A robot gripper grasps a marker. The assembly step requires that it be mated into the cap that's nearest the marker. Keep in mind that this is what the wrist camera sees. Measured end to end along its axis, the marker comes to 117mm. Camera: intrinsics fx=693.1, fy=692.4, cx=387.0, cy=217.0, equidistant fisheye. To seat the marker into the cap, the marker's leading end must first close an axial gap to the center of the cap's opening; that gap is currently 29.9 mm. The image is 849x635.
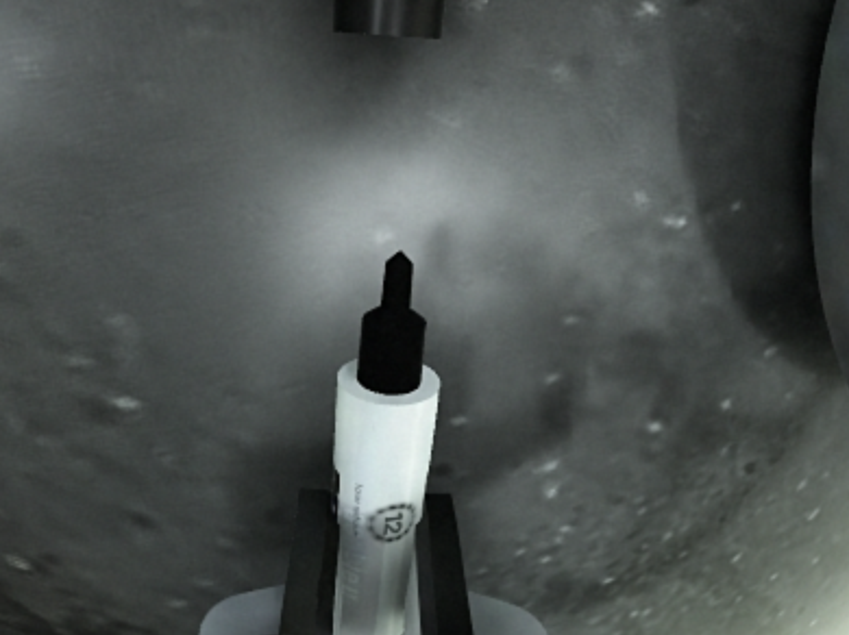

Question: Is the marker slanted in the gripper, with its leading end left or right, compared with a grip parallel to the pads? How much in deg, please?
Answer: Right, 1 deg

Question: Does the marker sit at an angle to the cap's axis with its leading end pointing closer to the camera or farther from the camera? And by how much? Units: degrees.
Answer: Closer, 1 deg

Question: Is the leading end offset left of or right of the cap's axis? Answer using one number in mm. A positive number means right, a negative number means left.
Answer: 4.3
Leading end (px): (400, 249)
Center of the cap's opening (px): (387, 35)
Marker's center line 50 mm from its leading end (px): (375, 521)
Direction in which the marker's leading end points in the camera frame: [0.08, -0.96, -0.27]
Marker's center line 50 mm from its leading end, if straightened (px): (377, 522)
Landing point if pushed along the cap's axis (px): (417, 37)
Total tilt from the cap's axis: 1 deg
